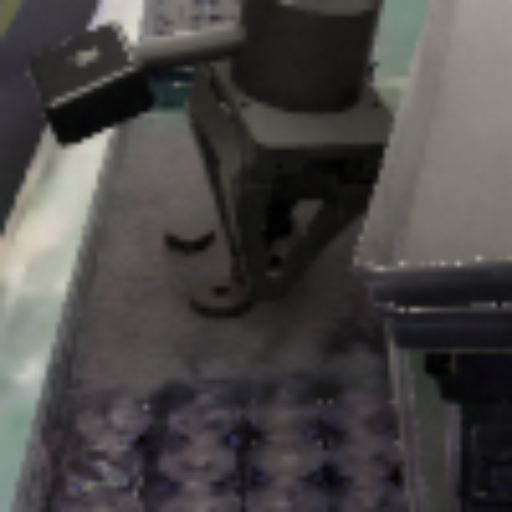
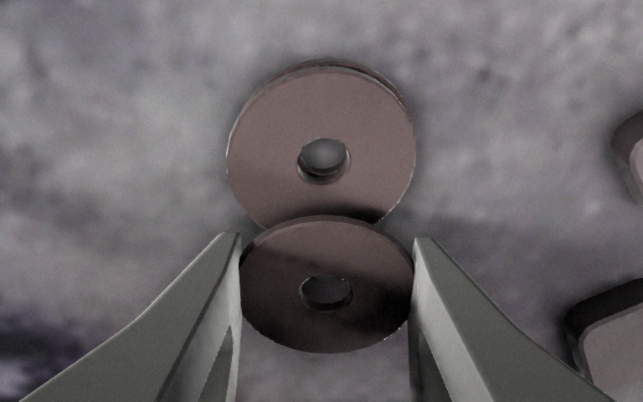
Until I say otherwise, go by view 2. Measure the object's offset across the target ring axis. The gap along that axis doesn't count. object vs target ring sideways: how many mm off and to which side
5.1 mm, left
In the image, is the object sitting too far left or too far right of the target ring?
Left
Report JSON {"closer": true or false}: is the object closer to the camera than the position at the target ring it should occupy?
{"closer": false}
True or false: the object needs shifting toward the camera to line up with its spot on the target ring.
True
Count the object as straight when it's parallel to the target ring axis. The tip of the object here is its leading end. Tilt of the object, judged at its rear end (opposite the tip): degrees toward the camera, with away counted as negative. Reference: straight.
-6°
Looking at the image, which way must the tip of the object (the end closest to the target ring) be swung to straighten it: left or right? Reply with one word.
left
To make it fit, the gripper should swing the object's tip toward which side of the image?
Left
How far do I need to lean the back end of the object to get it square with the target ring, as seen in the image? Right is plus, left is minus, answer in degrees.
11°
